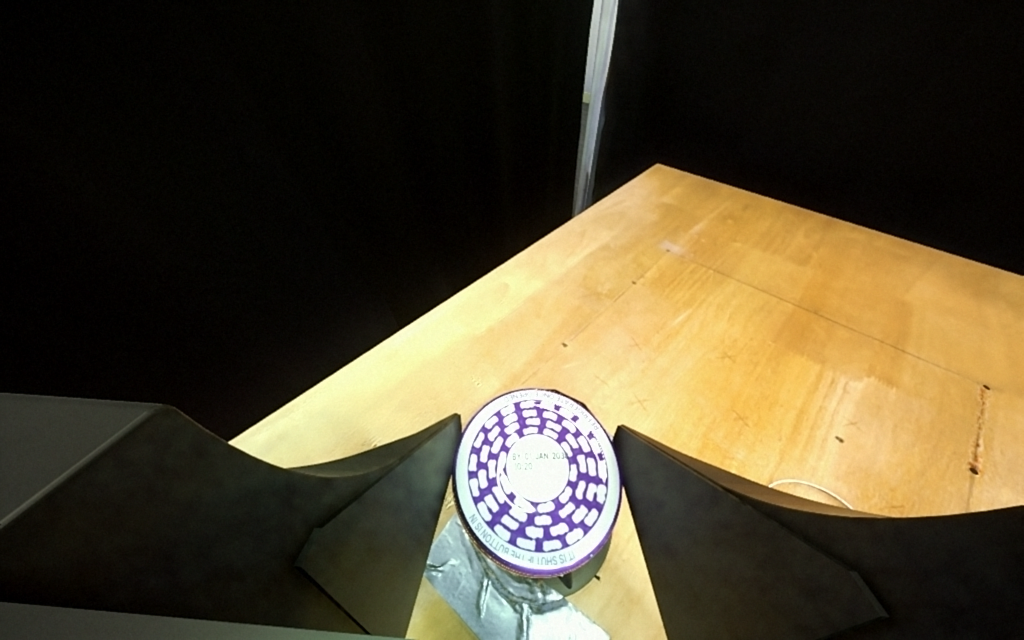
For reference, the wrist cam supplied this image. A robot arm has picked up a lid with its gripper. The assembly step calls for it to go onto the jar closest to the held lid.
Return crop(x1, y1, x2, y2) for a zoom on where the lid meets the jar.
crop(370, 250, 760, 640)
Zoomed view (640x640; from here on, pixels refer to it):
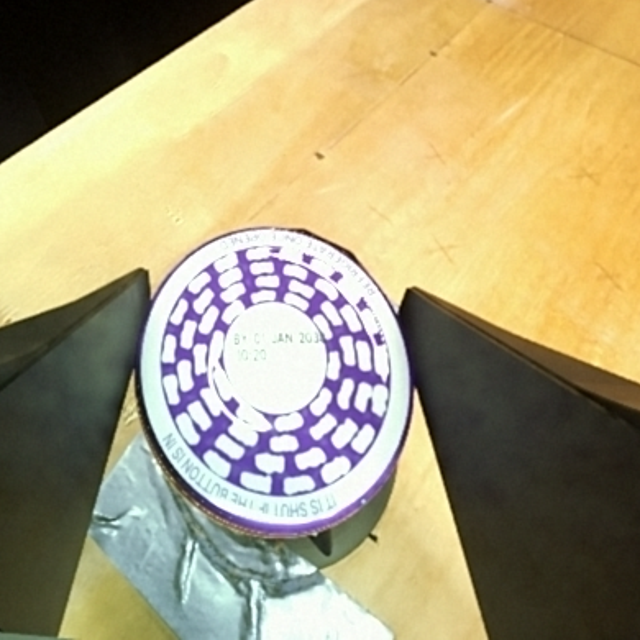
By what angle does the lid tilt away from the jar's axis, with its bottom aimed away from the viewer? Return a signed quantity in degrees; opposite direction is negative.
1.4
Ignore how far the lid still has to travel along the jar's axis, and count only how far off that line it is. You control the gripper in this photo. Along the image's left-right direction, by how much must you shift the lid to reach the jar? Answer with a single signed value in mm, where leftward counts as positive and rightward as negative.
-2.6 mm
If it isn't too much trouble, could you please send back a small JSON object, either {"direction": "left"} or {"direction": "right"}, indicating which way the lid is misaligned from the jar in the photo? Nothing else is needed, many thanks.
{"direction": "left"}
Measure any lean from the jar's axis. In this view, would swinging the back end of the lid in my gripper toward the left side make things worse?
No
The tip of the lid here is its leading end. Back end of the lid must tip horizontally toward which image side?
Left
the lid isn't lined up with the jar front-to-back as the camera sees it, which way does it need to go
back, away from the camera
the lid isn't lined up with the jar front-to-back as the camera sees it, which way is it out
forward, toward the camera
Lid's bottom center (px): (271, 361)
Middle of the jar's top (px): (283, 326)
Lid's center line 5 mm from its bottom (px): (274, 356)
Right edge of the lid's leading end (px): (407, 380)
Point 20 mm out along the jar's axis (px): (285, 299)
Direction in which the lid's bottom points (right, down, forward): [-0.06, 0.61, 0.79]
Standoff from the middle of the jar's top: 7.4 mm
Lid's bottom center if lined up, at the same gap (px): (284, 317)
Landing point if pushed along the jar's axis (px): (271, 369)
